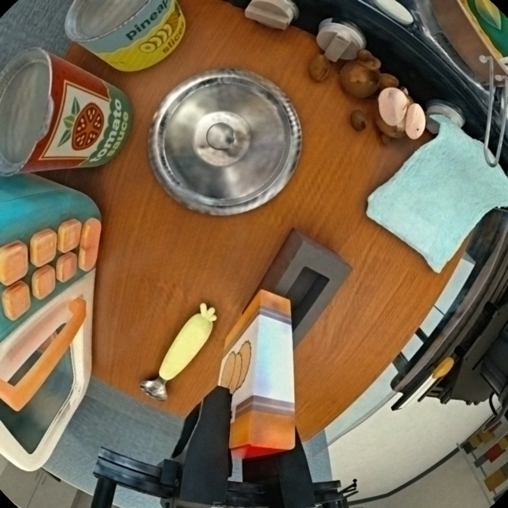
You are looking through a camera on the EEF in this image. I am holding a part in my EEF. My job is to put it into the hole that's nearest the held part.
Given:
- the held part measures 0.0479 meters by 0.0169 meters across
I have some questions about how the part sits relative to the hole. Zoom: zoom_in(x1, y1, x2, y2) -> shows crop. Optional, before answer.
zoom_in(80, 180, 370, 470)
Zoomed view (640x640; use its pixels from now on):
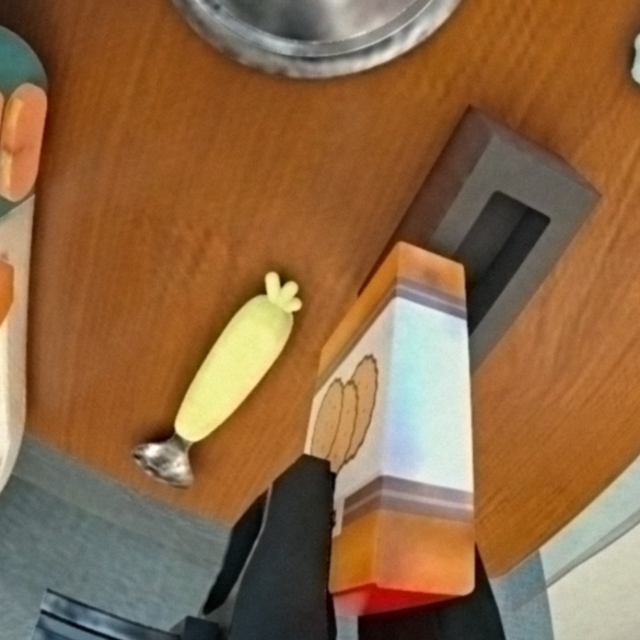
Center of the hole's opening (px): (475, 278)
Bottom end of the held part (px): (386, 309)
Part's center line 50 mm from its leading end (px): (369, 500)
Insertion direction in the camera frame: [-0.02, -0.31, 0.95]
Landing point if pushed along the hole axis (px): (385, 284)
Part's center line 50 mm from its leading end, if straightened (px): (392, 466)
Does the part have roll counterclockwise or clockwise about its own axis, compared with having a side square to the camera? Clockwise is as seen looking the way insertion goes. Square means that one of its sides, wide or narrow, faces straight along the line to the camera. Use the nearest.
Clockwise
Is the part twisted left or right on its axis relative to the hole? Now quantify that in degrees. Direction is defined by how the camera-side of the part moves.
Left, 2.2°
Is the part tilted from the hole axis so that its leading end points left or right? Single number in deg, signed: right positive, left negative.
7.7
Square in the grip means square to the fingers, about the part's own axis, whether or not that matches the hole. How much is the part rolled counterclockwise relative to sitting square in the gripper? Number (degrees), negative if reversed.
3.4
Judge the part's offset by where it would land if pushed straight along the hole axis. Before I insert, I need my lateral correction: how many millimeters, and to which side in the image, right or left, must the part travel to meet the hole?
24 mm, right
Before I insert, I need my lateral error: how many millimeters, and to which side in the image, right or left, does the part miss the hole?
24 mm, left
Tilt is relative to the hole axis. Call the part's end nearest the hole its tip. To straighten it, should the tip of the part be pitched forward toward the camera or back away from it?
The tip should be pitched back away from the camera.
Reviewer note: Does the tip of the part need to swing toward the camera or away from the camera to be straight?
The tip needs to swing 14.9° away from the camera.
